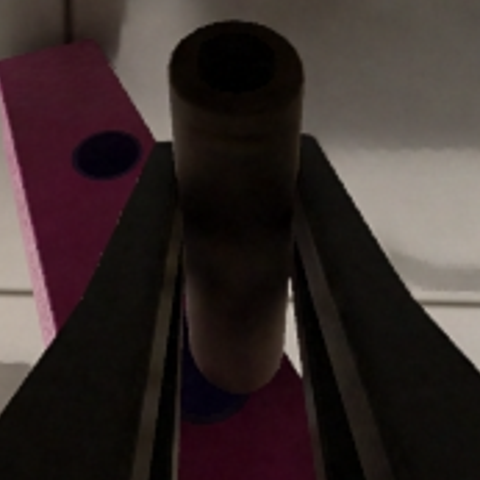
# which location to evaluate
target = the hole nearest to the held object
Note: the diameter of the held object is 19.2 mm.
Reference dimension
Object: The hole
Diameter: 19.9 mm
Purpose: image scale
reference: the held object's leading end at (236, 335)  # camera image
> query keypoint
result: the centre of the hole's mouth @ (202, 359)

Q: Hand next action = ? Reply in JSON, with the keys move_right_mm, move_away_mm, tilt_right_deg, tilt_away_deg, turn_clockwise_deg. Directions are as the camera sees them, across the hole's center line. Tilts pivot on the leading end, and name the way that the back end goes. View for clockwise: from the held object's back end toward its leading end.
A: {"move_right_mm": -7.0, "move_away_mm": 0.9, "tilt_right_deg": 1, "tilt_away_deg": 13, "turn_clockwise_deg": 0}
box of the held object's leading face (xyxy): [188, 283, 284, 396]
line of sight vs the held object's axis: 23°
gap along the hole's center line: 8 mm
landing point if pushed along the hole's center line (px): (236, 365)
